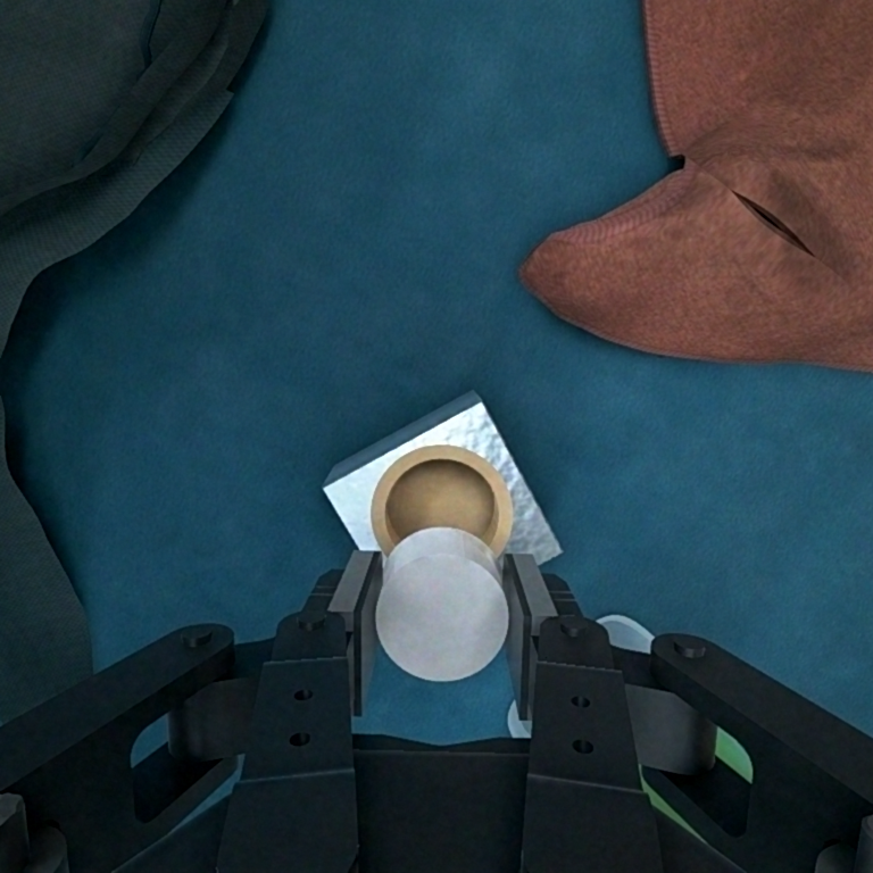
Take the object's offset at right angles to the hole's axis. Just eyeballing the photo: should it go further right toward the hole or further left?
It should go further right.
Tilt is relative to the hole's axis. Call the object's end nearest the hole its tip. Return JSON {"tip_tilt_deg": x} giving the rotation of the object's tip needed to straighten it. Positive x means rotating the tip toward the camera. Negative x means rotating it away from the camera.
{"tip_tilt_deg": 4}
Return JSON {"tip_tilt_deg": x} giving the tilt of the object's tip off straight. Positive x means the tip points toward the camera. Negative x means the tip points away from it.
{"tip_tilt_deg": -4}
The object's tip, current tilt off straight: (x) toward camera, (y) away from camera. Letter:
y
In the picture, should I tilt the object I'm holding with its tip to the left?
Yes
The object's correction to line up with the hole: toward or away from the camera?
Toward
